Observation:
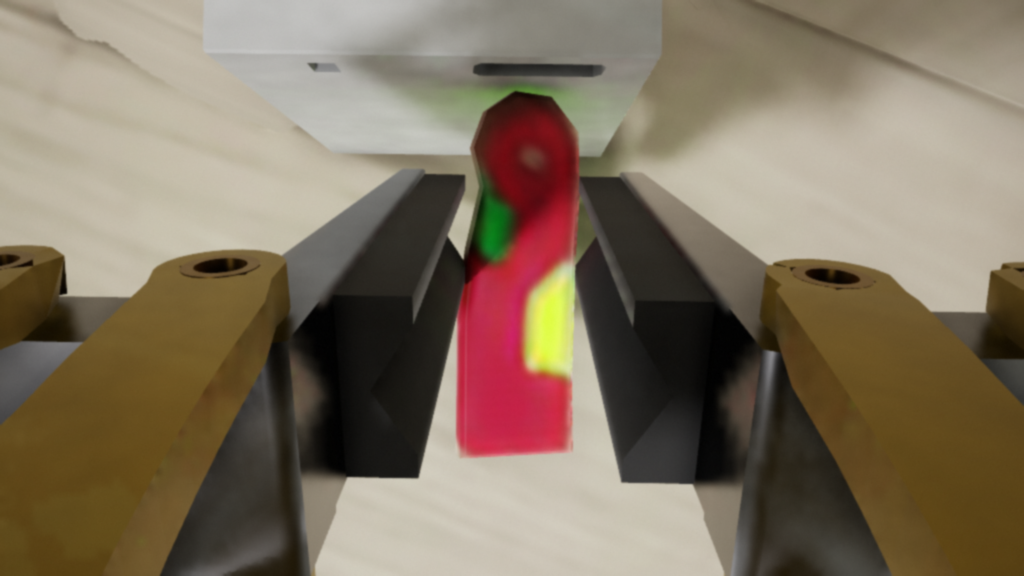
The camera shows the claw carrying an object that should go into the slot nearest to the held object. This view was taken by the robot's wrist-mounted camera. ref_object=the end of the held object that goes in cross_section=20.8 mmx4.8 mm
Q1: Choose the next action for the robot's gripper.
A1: Swing the object's rear end 13° towards the camera, pivoting on its leading end. Turn it 13° counterclockwise, as seen from its rear end. Move the object 1.8 mm right and 10.0 mm towards the camera. Then push it straight in.

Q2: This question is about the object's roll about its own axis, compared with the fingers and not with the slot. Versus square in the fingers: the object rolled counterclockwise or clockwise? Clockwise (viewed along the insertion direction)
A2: Clockwise
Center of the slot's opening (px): (538, 70)
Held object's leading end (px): (527, 92)
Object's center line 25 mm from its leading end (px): (523, 227)
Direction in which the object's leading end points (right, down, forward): [0.03, -0.98, -0.21]
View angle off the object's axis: 86°
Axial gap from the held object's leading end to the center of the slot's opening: 0.8 mm
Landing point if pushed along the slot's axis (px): (527, 87)
